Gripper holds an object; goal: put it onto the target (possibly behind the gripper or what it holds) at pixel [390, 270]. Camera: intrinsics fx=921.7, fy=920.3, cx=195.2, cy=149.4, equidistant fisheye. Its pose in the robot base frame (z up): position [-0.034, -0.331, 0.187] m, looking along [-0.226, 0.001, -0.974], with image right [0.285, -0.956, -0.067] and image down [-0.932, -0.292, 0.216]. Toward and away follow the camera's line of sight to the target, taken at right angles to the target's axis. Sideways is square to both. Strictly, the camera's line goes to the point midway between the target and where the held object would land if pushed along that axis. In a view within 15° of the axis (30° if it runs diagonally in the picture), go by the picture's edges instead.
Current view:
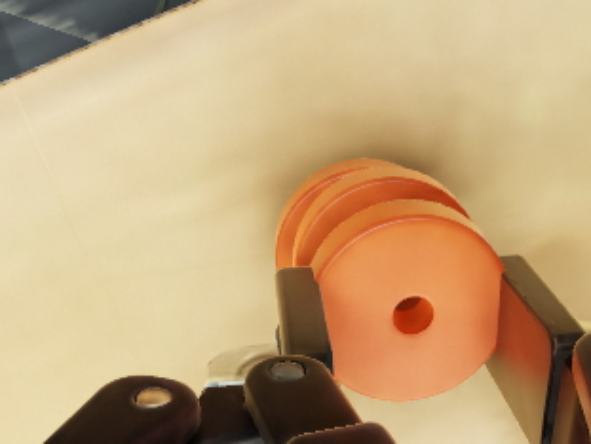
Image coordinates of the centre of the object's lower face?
[401, 291]
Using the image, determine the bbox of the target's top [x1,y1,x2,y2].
[294, 177, 483, 357]
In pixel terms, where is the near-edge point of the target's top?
[355, 184]
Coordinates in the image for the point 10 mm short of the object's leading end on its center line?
[411, 314]
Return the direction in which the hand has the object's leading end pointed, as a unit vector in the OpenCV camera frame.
[0.03, -0.26, 0.96]
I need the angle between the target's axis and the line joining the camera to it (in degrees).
22
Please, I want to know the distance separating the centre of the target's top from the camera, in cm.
17.8 cm
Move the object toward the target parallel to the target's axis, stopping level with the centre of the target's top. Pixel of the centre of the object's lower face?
[396, 279]
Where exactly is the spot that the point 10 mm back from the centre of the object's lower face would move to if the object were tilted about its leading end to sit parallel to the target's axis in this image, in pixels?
[409, 311]
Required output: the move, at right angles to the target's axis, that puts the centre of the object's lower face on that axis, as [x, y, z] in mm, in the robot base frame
[1.3, 1.8, 0.0]
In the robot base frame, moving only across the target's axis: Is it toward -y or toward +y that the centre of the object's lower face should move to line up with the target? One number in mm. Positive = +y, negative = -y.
1.8
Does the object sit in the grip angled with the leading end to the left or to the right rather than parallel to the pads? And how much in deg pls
0 degrees
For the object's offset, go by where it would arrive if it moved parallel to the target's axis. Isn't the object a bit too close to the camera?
No
